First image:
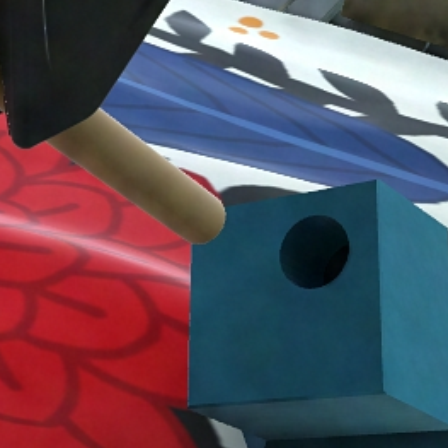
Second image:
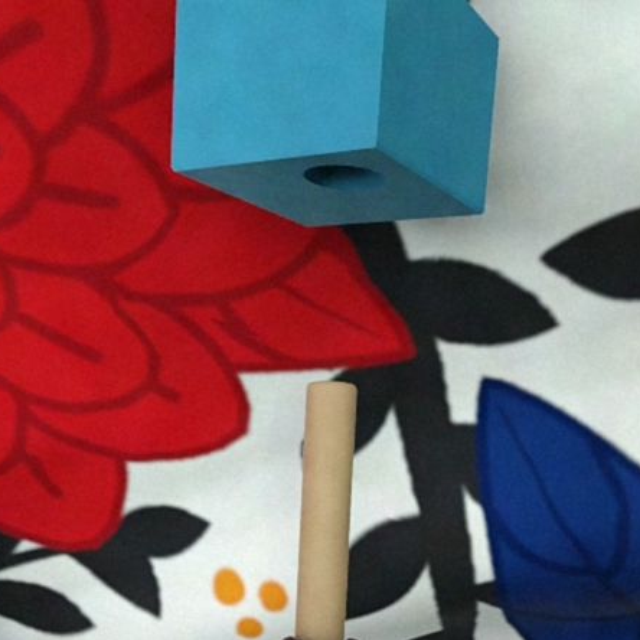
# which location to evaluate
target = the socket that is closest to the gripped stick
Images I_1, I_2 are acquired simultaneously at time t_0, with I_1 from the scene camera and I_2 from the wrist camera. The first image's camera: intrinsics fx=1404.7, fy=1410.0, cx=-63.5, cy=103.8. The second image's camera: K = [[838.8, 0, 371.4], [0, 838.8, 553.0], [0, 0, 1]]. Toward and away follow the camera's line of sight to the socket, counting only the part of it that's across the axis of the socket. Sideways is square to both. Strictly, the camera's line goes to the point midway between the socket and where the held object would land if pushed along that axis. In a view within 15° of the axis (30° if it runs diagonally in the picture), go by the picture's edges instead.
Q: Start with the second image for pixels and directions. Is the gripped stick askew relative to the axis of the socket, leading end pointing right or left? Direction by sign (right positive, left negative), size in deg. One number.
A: -1

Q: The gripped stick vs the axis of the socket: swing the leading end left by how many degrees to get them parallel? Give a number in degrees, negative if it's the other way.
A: -1

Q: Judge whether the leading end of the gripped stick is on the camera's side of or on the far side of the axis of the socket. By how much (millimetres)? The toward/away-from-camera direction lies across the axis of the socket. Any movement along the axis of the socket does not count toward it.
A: 4.4 mm to the far side

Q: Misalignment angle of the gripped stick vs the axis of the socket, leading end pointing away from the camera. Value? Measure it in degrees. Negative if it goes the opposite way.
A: 4

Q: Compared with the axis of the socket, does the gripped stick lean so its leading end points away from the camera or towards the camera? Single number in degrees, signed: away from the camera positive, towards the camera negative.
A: 4
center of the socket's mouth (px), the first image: (313, 251)
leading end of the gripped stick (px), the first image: (203, 221)
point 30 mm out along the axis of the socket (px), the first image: (214, 192)
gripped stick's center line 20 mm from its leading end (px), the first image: (133, 169)
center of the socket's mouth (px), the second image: (346, 178)
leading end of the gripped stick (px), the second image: (331, 383)
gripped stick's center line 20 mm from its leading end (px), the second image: (325, 513)
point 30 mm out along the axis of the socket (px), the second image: (332, 391)
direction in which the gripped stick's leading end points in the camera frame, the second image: [0.05, -1.00, -0.08]
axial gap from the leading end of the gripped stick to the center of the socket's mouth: 28.7 mm
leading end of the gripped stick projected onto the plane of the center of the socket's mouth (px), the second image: (344, 187)
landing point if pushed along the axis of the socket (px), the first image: (299, 275)

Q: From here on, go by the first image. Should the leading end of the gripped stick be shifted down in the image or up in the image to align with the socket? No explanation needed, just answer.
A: up

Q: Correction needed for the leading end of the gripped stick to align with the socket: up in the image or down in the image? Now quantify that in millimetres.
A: 4.4 mm up
